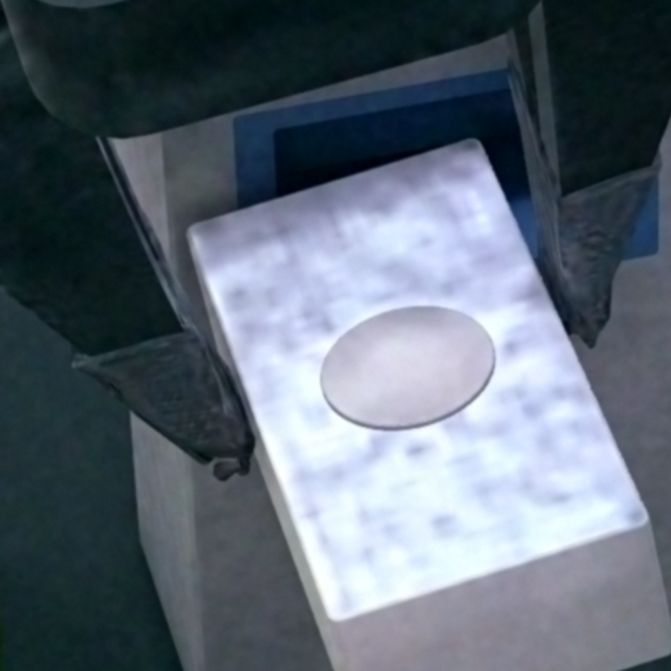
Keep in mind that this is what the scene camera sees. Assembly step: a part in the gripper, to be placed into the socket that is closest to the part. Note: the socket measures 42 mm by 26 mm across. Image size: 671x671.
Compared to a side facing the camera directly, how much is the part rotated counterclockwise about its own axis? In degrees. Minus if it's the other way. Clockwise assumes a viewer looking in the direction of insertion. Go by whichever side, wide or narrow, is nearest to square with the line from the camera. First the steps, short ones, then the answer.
Across its leading end, its midline runs from (200, 289) to (492, 199)
Square to the camera, that would run from (205, 302) to (488, 187)
So it's rolled about 6° clockwise
Final answer: -6

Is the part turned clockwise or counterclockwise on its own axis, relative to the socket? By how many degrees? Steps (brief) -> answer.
Across its leading end, its midline runs from (200, 289) to (492, 199)
Matched to the socket, that would run from (197, 271) to (494, 217)
So it's rolled about 9° counterclockwise
Final answer: counterclockwise, 9°

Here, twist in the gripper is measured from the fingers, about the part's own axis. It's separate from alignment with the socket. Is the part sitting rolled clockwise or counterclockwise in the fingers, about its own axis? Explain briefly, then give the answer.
Across its leading end, its midline runs from (200, 289) to (492, 199)
Square in the fingers, that would run from (201, 292) to (491, 196)
So it's rolled about 2° clockwise
Final answer: clockwise

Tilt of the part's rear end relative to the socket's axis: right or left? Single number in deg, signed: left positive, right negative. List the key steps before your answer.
Leading end at (346, 244)
50 mm back along its center line: (455, 512)
If it were straight, that would be at (456, 512)
The difference has a component of 0.8 px left
At about 9.03 px/mm, that's 0.8 / 9.03 = 0.1 mm
Its rear end leans asin(0.1 / 50) = 0° that way
Final answer: 0

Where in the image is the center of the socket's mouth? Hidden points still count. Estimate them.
(450, 187)

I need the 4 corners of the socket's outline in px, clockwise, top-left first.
(273, 129), (620, 68), (620, 242), (282, 304)

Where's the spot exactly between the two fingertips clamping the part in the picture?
(407, 392)

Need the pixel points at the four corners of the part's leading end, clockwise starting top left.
(183, 225), (477, 134), (506, 263), (217, 352)

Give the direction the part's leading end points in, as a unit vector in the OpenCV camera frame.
[-0.24, -0.60, 0.76]

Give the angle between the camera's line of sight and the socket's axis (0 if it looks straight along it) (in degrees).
40°

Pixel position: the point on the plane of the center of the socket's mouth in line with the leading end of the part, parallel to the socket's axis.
(342, 233)
